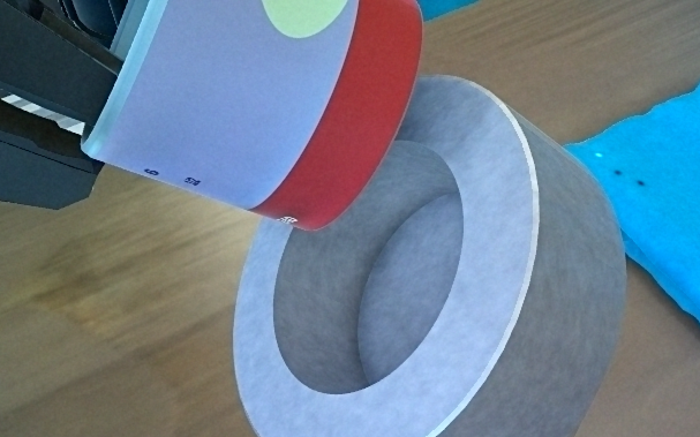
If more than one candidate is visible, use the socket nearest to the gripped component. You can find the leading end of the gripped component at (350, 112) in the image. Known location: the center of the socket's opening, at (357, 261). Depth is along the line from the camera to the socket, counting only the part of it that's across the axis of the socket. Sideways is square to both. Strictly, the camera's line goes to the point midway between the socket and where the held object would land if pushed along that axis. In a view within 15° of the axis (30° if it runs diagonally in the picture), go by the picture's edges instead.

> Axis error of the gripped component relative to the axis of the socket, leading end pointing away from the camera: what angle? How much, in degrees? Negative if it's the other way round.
-13

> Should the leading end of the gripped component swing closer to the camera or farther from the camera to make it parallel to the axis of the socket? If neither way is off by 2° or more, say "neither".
farther

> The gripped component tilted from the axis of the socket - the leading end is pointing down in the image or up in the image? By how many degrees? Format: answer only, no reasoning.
up, 6°

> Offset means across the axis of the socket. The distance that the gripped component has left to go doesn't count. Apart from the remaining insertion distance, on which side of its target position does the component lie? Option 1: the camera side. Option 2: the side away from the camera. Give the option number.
2
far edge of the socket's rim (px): (297, 219)
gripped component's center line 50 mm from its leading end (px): (159, 24)
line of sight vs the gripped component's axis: 69°
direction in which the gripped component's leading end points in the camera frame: [0.85, 0.33, 0.41]
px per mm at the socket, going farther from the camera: 2.5
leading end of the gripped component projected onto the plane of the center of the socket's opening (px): (386, 134)
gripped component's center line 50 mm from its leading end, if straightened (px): (180, 6)
